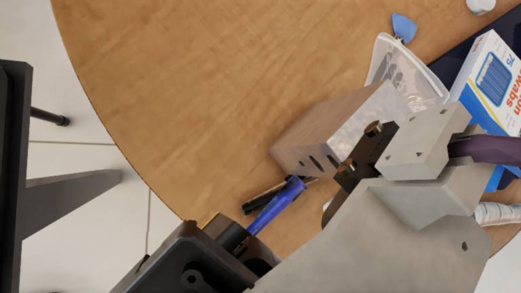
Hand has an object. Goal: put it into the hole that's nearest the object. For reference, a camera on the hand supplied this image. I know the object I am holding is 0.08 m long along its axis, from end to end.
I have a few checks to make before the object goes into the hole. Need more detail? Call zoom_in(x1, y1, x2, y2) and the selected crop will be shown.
zoom_in(250, 140, 350, 240)
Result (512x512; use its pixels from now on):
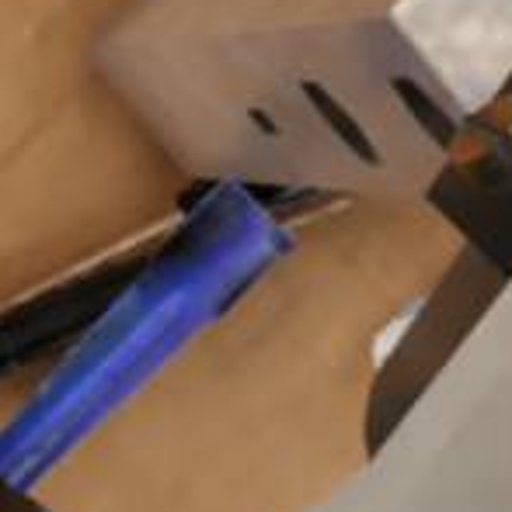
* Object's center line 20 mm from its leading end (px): x=145, y=329
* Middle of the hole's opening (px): x=341, y=123
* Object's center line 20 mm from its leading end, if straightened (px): x=148, y=328
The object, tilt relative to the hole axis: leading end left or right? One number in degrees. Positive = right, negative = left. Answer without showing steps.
0.5
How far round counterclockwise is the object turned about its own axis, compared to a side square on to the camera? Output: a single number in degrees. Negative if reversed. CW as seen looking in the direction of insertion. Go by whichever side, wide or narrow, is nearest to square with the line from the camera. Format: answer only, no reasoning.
-19.4
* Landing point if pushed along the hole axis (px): x=339, y=129
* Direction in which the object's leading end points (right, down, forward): [0.70, -0.72, -0.02]
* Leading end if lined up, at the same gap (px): x=264, y=203
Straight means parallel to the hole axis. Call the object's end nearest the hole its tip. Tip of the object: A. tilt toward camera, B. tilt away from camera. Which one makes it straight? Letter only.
B
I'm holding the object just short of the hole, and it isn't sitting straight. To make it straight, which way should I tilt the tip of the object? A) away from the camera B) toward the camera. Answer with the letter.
A
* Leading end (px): x=263, y=208
